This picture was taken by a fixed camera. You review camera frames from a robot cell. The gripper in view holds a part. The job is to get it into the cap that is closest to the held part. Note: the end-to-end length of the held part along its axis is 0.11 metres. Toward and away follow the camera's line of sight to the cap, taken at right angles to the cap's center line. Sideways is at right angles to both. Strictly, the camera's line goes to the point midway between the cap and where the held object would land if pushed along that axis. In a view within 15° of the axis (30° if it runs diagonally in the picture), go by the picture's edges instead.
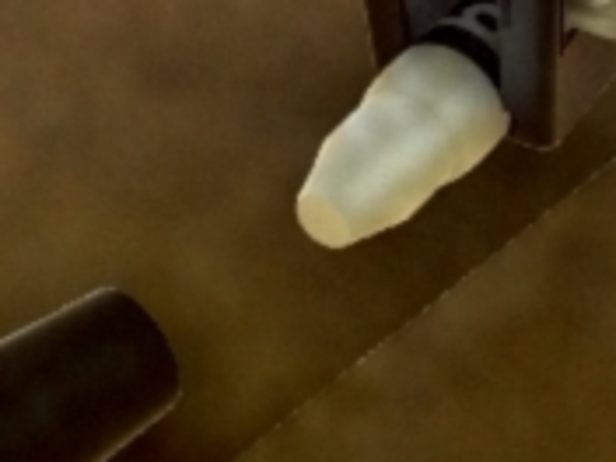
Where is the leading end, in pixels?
(322,221)

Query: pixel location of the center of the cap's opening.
(136,347)

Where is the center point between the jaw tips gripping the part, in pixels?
(495,72)

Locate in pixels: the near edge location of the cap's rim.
(159,332)

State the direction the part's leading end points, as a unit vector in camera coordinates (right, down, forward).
[-0.62, 0.55, -0.56]

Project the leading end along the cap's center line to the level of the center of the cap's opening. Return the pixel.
(124,348)

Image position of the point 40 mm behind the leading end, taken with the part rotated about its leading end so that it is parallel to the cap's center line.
(535,84)

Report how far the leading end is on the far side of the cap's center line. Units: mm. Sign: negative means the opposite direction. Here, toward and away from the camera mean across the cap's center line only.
3.1

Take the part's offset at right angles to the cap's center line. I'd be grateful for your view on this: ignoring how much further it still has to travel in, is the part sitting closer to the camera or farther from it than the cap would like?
farther

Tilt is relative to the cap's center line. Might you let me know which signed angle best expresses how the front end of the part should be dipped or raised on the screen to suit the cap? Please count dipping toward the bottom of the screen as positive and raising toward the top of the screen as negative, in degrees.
-9°

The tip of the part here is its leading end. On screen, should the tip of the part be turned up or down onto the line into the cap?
up

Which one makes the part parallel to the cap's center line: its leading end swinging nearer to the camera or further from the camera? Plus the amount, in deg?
further, 5°

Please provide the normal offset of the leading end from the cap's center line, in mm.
3.1 mm
